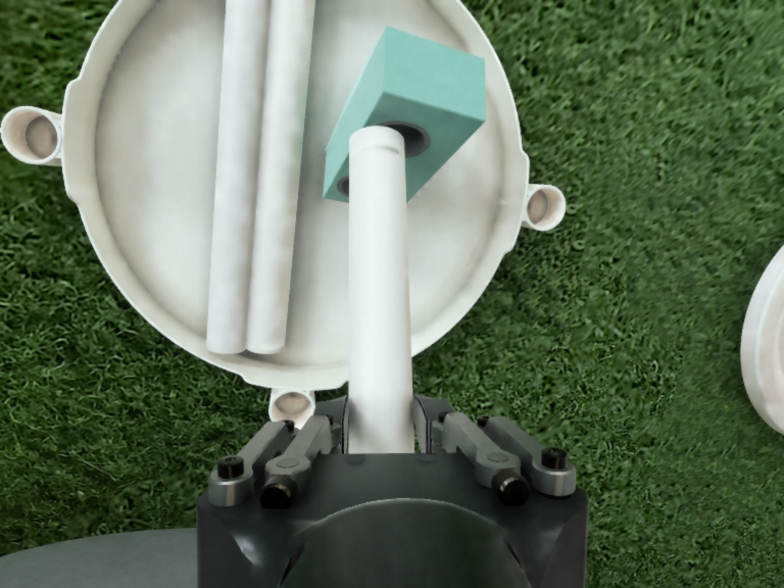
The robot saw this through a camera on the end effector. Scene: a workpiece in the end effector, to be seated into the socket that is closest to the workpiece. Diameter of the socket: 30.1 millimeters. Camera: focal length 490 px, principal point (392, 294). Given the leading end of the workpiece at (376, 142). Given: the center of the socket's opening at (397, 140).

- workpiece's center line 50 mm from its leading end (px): (378, 228)
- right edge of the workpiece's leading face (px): (404, 142)
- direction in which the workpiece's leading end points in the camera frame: [-0.02, -0.96, 0.27]
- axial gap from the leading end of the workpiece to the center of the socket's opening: 6 mm
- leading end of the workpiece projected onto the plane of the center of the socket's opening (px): (377, 131)
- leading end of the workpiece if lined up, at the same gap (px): (397, 150)
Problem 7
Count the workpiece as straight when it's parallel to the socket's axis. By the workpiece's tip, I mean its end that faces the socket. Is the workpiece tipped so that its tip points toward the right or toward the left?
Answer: Its tip points toward the left.
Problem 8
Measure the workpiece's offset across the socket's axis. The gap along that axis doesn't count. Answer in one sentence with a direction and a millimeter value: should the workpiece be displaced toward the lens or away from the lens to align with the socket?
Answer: It should be displaced 8 mm away from the lens.
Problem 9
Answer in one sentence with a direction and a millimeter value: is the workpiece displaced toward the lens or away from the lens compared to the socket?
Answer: It is displaced 8 mm toward the lens.
